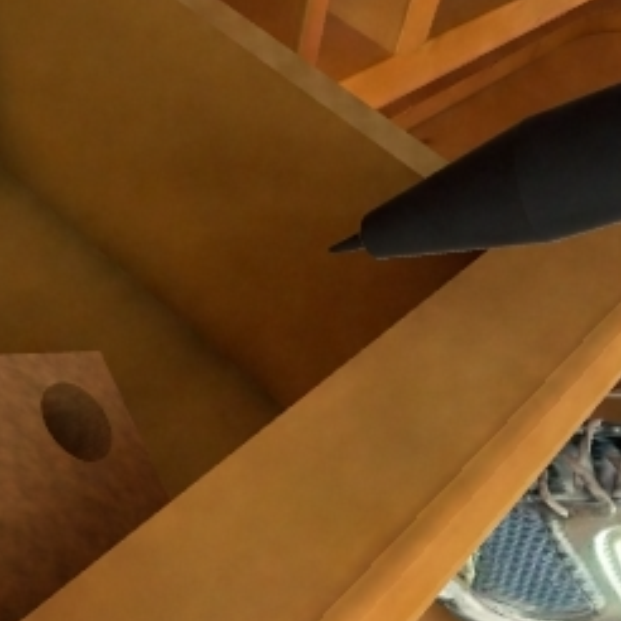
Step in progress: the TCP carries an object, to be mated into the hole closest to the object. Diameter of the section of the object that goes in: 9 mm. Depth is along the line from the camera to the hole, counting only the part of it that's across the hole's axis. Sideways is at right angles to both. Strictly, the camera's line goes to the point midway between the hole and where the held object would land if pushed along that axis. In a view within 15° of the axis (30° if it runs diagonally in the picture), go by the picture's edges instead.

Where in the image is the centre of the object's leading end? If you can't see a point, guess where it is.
(329, 251)

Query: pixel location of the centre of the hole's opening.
(78, 421)

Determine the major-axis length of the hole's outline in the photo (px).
90 px

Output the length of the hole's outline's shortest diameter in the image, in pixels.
57 px

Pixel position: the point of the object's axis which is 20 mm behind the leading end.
(536, 178)

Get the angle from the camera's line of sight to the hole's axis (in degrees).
50 deg

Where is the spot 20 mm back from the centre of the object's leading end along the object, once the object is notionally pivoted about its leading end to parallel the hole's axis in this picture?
(536, 120)

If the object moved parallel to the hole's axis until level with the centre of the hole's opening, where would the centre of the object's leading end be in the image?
(89, 403)

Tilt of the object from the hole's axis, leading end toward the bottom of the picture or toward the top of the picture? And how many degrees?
up, 10 deg

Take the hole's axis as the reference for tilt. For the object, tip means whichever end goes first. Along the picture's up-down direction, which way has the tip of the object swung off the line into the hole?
Upward

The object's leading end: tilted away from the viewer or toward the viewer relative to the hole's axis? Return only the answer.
away

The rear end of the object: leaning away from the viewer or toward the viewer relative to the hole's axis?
toward

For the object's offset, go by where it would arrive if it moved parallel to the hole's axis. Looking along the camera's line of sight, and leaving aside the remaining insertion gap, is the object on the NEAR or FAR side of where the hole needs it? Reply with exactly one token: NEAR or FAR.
FAR

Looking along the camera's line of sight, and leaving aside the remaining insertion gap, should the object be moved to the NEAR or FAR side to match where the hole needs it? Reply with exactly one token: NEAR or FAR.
NEAR
